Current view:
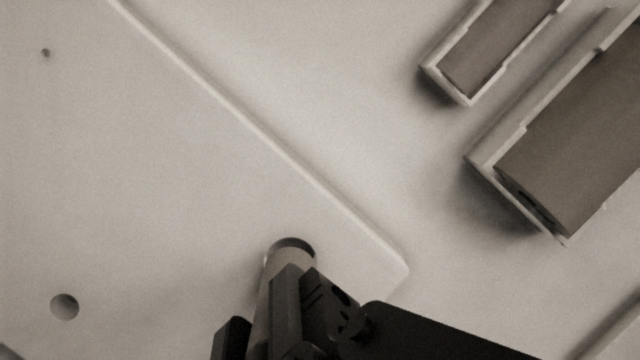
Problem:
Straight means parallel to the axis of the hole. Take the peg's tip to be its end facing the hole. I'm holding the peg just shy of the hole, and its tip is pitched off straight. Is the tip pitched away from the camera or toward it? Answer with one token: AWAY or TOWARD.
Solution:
TOWARD
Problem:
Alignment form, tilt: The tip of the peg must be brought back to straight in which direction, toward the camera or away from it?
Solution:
The tip must be brought back 8° away from the camera.
